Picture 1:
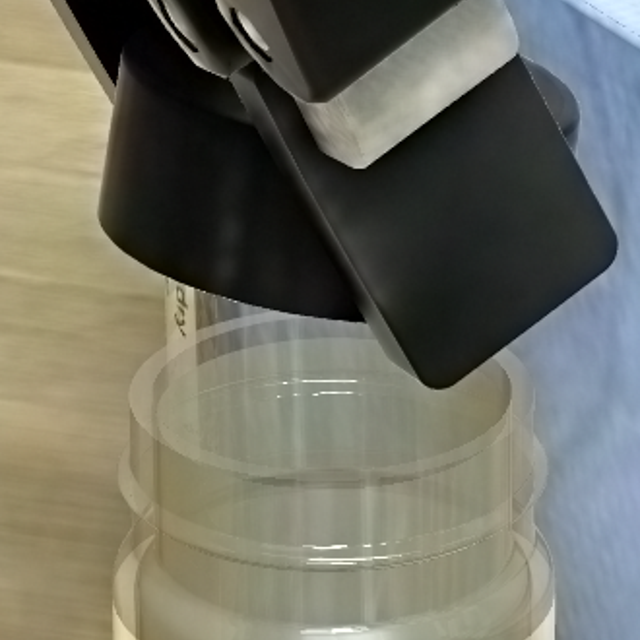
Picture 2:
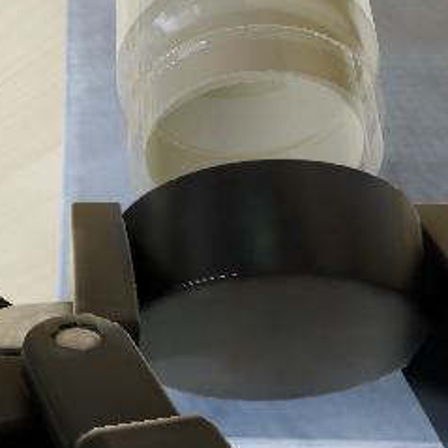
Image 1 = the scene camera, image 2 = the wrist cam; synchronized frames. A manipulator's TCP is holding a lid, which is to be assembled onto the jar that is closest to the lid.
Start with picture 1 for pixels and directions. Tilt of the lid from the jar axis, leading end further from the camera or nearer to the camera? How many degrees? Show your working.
Leading end at (328, 243)
10 mm back along its center line: (343, 137)
If it were straight, that would be at (327, 139)
The difference has a component of 3.8 px further from the camera
At about 4.44 px/mm, that's 3.8 / 4.44 = 0.9 mm
Its rear end leans asin(0.9 / 10) = 5° that way, so its leading end points nearer to the camera
Answer: nearer, 5°
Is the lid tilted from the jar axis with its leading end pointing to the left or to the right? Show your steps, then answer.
Leading end at (328, 243)
10 mm back along its center line: (343, 137)
If it were straight, that would be at (327, 139)
The difference has a component of 16.3 px to the right
At about 11.34 px/mm, that's 16.3 / 11.34 = 1.4 mm
Its rear end leans asin(1.4 / 10) = 8° that way, so its leading end points to the left
Answer: left
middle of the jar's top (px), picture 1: (331, 391)
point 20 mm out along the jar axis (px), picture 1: (328, 186)
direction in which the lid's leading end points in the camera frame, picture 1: [-0.13, 0.94, 0.31]
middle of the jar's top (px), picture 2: (253, 162)
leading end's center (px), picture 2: (262, 239)
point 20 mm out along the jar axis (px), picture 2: (265, 271)
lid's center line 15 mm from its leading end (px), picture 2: (270, 339)
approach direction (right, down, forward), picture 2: [0.05, -0.76, 0.64]
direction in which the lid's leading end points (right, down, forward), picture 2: [0.04, -0.86, 0.51]
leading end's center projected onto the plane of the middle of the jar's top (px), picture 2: (254, 162)
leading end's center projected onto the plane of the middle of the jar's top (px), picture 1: (330, 391)
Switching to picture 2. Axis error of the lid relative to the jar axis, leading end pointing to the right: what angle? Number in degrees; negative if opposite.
1
